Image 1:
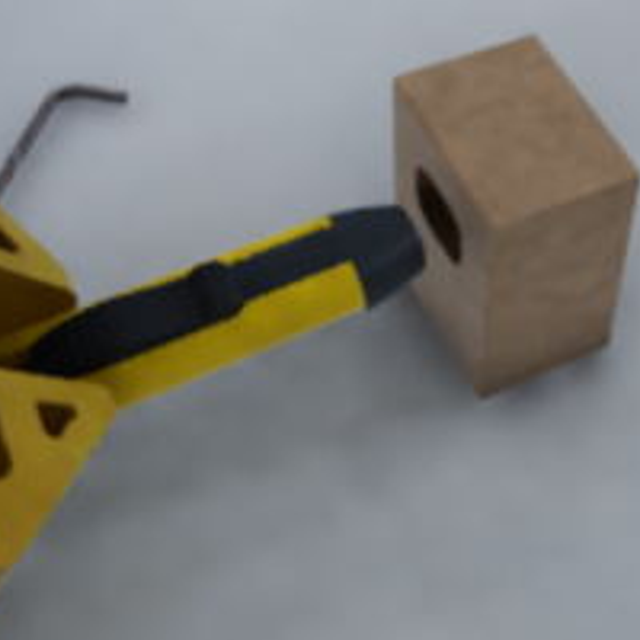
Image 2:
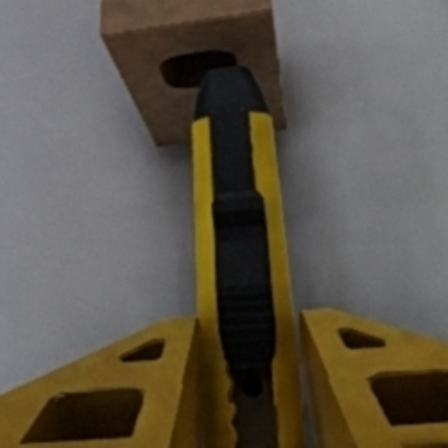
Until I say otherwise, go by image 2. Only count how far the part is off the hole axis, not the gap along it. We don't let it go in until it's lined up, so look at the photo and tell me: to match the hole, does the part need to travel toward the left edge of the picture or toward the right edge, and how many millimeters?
Toward the left edge, 5.6 mm
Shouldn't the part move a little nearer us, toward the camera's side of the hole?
No
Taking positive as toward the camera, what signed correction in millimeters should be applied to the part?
-6.5 mm
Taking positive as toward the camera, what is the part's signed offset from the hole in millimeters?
+6.5 mm
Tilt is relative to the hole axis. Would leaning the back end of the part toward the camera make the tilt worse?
No
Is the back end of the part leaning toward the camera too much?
No
